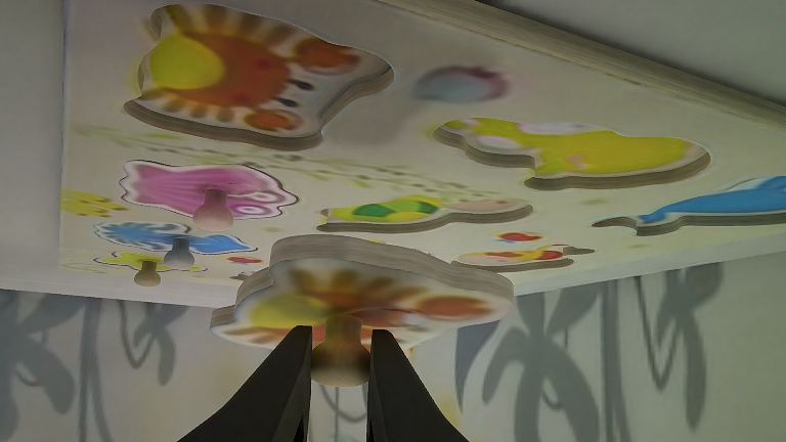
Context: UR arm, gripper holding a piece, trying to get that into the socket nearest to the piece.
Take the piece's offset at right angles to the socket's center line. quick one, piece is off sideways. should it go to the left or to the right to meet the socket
to the left
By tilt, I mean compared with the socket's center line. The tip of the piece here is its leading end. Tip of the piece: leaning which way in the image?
Right
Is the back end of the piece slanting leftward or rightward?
It slants leftward.
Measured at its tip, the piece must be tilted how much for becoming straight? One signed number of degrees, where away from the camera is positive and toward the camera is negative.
-11°
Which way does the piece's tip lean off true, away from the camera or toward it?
Away
